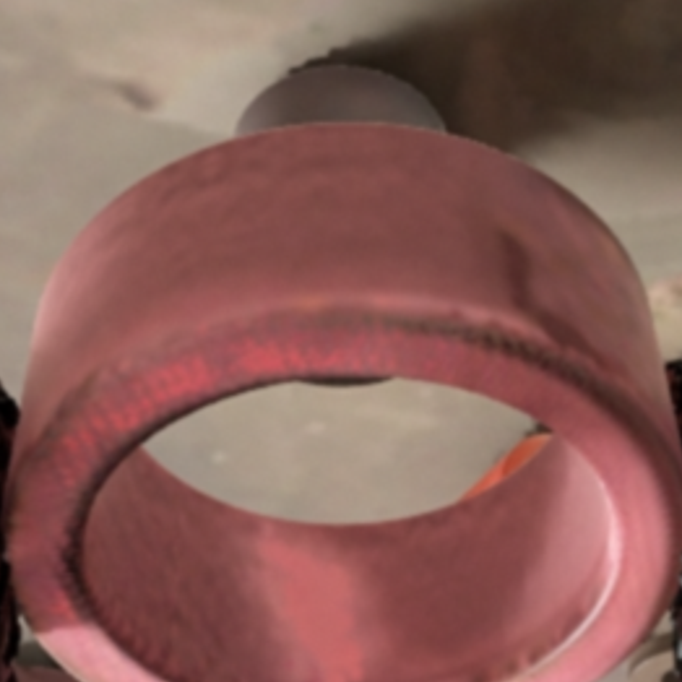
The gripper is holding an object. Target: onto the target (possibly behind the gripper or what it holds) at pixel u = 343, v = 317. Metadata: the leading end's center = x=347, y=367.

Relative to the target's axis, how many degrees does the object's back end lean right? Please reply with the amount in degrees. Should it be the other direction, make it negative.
0.2
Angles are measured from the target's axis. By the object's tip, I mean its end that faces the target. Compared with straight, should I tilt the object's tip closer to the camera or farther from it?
Closer to the camera.
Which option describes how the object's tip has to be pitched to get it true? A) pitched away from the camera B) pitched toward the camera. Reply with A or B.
B
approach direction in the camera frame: [-0.05, -0.75, 0.65]
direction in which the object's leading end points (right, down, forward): [-0.06, -0.68, 0.73]
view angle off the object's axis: 44.5 degrees
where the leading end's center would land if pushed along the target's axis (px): x=346, y=316
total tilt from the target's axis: 6.3 degrees
